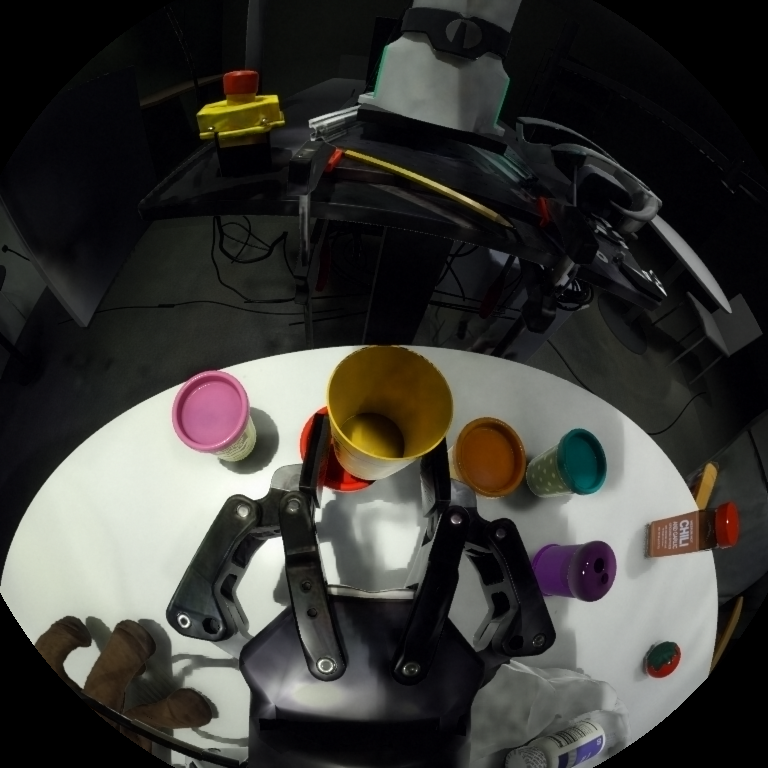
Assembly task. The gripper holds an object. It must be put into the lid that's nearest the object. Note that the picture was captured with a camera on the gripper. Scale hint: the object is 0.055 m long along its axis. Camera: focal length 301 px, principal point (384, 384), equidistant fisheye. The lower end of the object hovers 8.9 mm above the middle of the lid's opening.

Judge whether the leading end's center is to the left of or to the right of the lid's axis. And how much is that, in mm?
11.9 mm right

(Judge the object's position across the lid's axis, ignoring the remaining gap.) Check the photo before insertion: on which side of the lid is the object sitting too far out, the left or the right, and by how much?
The right, 11.9 mm

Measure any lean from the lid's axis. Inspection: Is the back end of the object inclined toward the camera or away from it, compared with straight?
The back end is inclined 3° away from the camera.

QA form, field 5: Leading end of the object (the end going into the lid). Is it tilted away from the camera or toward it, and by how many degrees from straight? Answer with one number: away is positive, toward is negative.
-3°

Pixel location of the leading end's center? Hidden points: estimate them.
(370, 445)

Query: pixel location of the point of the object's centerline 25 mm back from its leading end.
(378, 428)

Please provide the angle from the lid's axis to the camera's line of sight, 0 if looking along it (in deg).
16

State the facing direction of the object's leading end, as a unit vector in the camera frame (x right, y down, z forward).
[-0.19, 0.49, 0.85]

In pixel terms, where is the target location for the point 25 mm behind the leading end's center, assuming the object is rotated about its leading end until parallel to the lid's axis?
(377, 430)

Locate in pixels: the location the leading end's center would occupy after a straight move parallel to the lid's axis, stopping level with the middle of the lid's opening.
(367, 449)
